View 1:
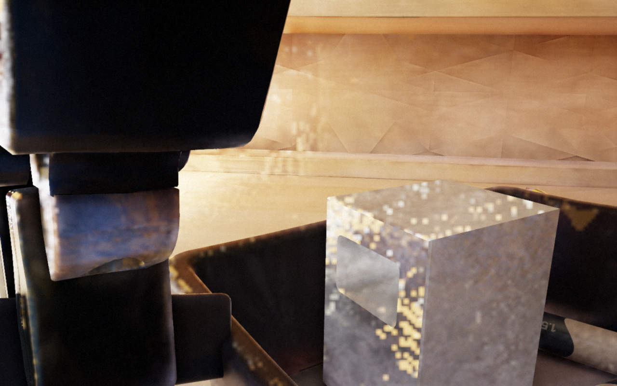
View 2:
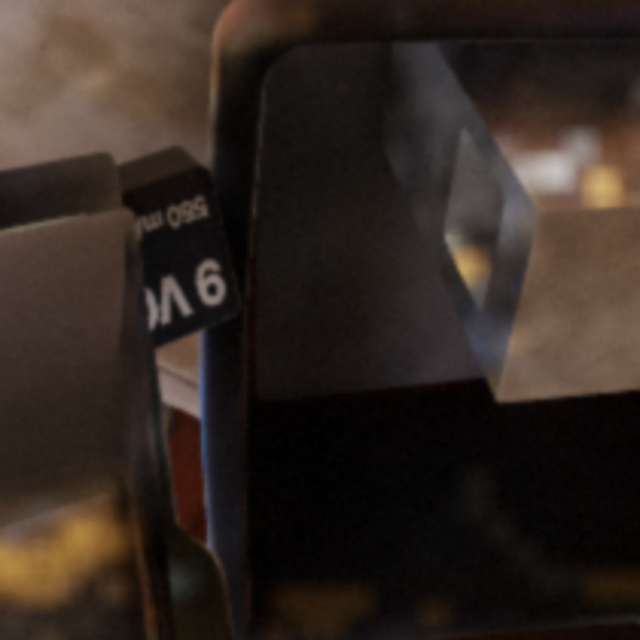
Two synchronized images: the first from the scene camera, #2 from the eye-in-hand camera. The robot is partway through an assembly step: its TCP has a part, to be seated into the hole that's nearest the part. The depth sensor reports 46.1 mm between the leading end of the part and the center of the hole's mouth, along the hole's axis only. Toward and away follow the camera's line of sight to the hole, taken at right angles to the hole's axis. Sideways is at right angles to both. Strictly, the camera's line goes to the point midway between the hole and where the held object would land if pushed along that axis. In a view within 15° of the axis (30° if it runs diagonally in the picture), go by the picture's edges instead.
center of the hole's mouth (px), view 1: (364, 278)
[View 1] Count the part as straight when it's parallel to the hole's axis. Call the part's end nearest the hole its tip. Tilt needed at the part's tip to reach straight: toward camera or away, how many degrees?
Toward, 13°
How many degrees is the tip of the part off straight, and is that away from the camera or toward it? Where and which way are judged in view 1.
13°, away from the camera
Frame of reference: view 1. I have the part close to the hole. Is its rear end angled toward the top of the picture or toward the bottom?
Top
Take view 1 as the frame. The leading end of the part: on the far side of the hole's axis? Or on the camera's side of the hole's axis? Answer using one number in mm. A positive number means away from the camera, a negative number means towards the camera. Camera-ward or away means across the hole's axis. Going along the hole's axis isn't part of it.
+2
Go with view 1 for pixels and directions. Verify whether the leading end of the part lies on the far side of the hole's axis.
yes
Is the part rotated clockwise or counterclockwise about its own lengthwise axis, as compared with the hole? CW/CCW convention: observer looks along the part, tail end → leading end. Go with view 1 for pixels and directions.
counterclockwise
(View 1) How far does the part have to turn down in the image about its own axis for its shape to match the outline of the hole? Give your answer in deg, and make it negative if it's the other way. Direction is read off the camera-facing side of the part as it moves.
+24
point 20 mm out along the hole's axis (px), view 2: (362, 226)
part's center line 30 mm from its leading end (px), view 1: (60, 344)
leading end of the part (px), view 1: (205, 332)
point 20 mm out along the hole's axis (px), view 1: (303, 295)
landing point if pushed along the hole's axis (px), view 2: (465, 205)
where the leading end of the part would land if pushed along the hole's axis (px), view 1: (363, 287)
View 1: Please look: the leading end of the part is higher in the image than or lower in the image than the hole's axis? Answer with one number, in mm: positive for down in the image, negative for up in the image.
+2
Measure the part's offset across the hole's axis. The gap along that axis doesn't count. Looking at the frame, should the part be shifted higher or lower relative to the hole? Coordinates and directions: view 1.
Higher
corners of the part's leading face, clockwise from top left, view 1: (180, 296), (234, 293), (234, 377), (179, 367)
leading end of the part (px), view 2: (212, 223)
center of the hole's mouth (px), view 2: (471, 218)
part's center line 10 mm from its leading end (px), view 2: (158, 243)
